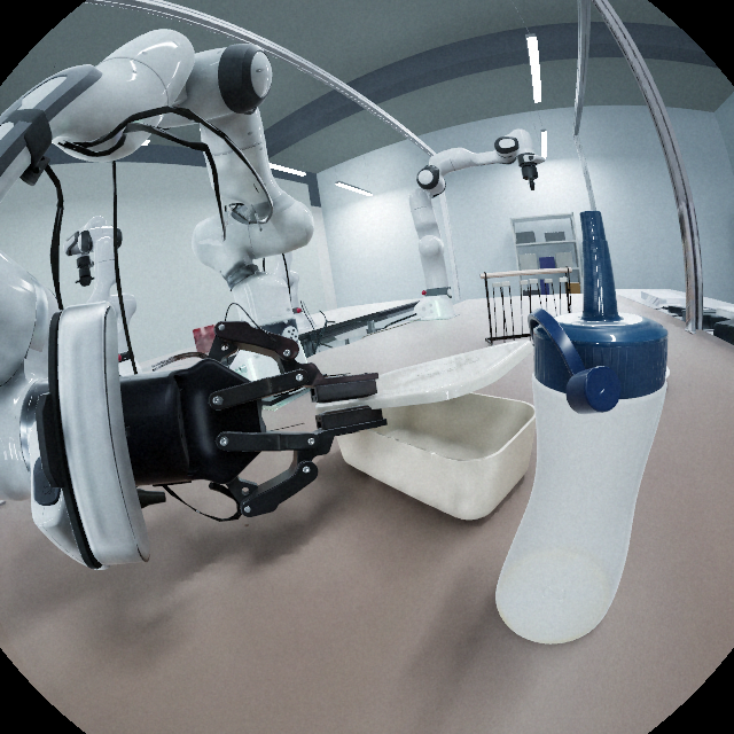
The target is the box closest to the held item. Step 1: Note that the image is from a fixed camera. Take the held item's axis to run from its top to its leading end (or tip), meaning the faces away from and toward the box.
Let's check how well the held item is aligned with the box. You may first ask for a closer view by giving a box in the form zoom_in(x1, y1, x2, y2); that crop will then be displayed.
zoom_in(240, 210, 610, 580)
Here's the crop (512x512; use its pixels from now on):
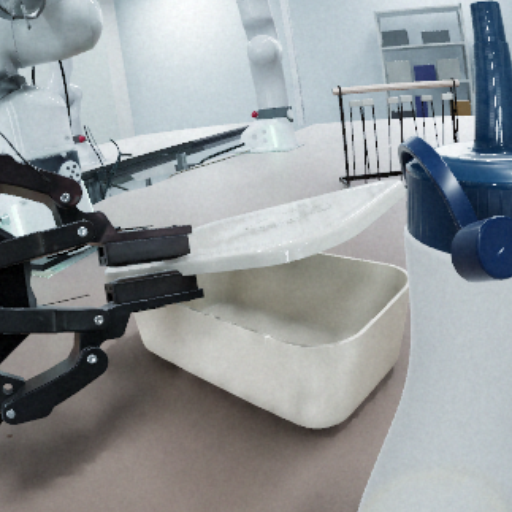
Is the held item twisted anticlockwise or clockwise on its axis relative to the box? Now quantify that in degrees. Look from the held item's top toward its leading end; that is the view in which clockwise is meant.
Anticlockwise, 3°
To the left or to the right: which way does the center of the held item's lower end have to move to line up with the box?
Right
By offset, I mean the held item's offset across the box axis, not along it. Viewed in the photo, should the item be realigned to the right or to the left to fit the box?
Right
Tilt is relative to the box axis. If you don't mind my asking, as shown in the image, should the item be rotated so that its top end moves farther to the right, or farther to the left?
Its top end should move 12° farther to the right.
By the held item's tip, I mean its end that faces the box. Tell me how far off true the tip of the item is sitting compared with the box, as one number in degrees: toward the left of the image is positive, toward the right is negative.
-12°
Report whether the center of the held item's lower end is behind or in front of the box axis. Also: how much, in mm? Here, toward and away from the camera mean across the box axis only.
Can't tell exactly from this view: probably between 9.0 mm in front and 2.0 mm behind. I'd look again from closer, or from another side.
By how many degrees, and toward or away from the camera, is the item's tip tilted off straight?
8 degrees, toward the camera.
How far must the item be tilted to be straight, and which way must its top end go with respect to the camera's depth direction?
8 degrees, top end toward the camera
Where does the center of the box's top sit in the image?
[255, 276]
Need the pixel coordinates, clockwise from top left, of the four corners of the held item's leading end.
[90, 284], [205, 231], [420, 181], [329, 258]
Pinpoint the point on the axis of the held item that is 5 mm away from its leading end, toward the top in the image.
[239, 232]
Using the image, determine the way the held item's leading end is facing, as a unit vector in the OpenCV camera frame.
[0.34, 0.94, 0.06]
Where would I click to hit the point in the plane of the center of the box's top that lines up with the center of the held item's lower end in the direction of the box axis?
[247, 281]
